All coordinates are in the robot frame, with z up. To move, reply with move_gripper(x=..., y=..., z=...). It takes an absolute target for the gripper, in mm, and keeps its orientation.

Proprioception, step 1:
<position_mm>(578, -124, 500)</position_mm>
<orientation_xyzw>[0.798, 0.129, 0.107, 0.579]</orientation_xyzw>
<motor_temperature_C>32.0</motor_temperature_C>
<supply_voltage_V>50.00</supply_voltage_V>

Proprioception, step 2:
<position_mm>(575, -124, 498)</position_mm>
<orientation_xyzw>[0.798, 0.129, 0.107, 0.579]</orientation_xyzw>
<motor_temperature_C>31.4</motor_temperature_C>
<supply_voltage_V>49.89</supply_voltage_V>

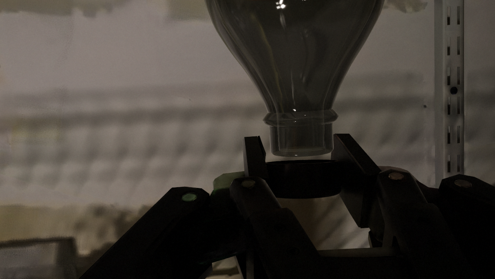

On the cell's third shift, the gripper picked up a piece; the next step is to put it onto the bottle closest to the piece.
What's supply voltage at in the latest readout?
49.89 V
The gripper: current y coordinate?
-124 mm
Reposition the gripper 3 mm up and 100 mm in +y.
move_gripper(x=575, y=-24, z=501)
